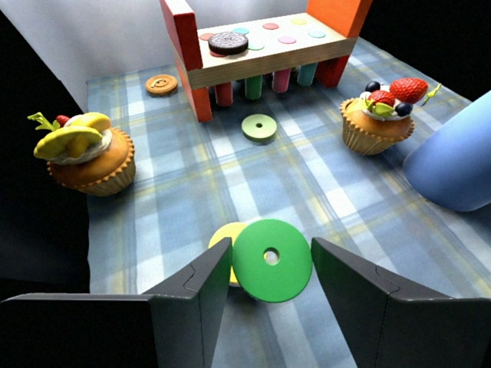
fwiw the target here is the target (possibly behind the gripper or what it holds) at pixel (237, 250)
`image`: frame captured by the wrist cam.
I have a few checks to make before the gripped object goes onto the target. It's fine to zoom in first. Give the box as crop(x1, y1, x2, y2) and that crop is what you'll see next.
crop(160, 168, 360, 368)
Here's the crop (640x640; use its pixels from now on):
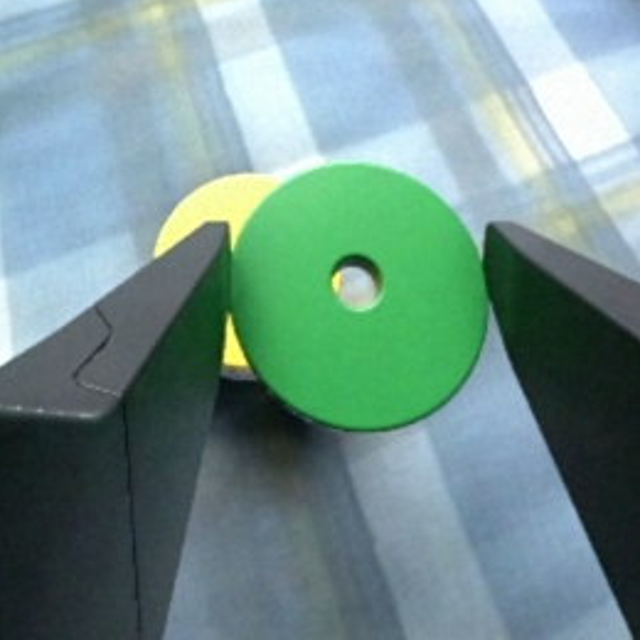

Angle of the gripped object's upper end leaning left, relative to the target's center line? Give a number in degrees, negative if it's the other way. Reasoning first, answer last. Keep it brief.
Leading end at [352, 291]
10 mm back along its center line: [358, 278]
If it were straight, that would be at [359, 277]
The difference has a component of 1.5 px left
At about 6.17 px/mm, that's 1.5 / 6.17 = 0.2 mm
Its upper end leans asin(0.2 / 10) = 1° that way, so its leading end points right
Answer: +1

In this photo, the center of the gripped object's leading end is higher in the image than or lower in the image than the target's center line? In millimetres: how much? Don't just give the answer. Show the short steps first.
Leading end at [352, 291], target at [247, 263]
Gap along the axis ≈ 31.0 mm
Pushed straight on, it lands at [336, 323]
Its miss has a component of 60.4 px down in the image
Scale that way ≈ 4.71 px/mm
Offset = 60.4 / 4.71 = 12.8 mm
Answer: Lower, 12.8 mm
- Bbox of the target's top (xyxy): [151, 174, 342, 367]
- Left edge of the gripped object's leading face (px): [230, 292]
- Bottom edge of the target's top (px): [245, 369]
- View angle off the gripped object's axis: 13°
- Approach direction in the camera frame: [-0.01, 0.54, 0.84]
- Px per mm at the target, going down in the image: 4.5
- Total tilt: 1°
